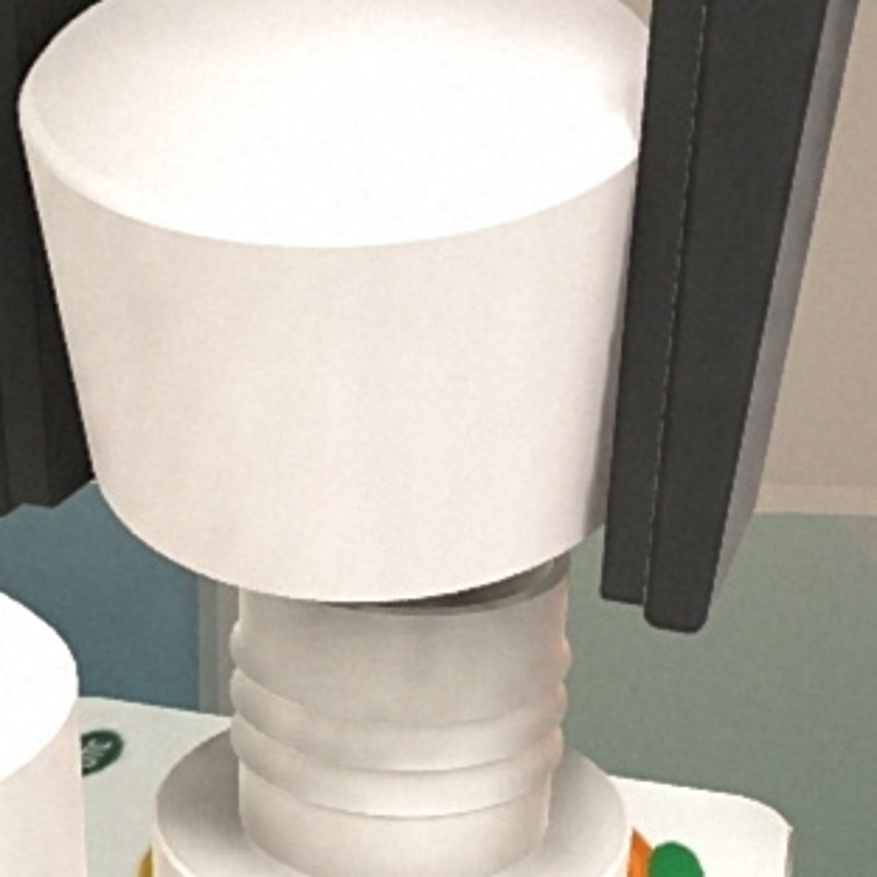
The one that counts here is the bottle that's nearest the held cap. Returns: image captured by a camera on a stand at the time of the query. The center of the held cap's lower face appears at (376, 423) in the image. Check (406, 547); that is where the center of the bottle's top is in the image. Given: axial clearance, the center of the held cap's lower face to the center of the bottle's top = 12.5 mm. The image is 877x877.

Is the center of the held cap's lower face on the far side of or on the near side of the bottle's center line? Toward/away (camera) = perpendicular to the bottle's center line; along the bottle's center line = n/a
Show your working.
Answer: Lower end at (376, 423), bottle at (406, 547)
Gap along the axis ≈ 12.5 mm
Pushed straight on, it lands at (370, 583)
Its miss has a component of 38.2 px to the near side
Scale that way ≈ 5.0 px/mm
Offset = 38.2 / 5.0 = 7.6 mm
Answer: Near side
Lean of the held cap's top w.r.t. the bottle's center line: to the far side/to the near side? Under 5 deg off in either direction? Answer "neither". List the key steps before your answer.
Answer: If it were straight, the held cap would be seen about 72° from end-on
It's seen about 55° from end-on
Its top leans 72 - 55 = 17° to the near side, so its lower end points to the far side
Answer: Near side
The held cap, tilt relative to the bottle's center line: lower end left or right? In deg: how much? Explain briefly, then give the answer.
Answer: Lower end at (376, 423)
20 mm back along its center line: (356, 163)
If it were straight, that would be at (387, 134)
The difference has a component of 28.3 px left
At about 15.36 px/mm, that's 28.3 / 15.36 = 1.8 mm
Its top leans asin(1.8 / 20) = 5° that way, so its lower end points right
Answer: Right, 5 deg
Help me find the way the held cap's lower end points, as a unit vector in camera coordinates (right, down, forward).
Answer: [0.00, 0.71, 0.71]
